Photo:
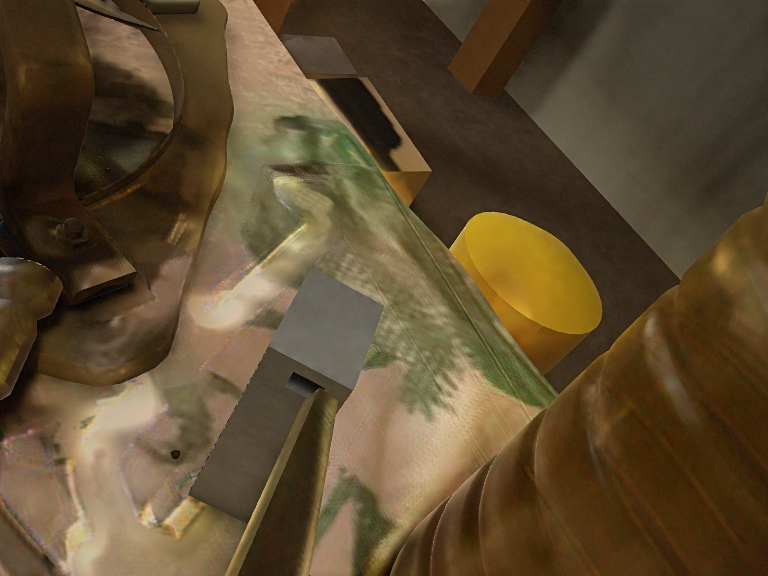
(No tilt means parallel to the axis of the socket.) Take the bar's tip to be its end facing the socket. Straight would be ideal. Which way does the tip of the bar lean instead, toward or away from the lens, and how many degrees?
Away from the lens, 8.7°

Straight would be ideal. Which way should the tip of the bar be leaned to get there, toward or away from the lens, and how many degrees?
Toward the lens, 8.7°

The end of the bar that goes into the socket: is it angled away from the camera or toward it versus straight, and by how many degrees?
Away from the camera, 8.7°

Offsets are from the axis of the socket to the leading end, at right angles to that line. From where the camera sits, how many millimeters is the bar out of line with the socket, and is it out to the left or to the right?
4.2 mm, to the right

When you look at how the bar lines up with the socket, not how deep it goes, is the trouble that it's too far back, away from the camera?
No

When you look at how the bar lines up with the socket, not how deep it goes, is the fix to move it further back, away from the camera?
Yes

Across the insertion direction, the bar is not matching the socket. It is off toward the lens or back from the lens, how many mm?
Toward the lens, 15.4 mm.

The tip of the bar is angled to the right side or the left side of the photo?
It is angled to the left side.

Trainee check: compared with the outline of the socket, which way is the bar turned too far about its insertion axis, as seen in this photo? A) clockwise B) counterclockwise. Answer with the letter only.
A

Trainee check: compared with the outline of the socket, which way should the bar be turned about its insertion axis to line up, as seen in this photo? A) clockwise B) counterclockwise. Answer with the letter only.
B
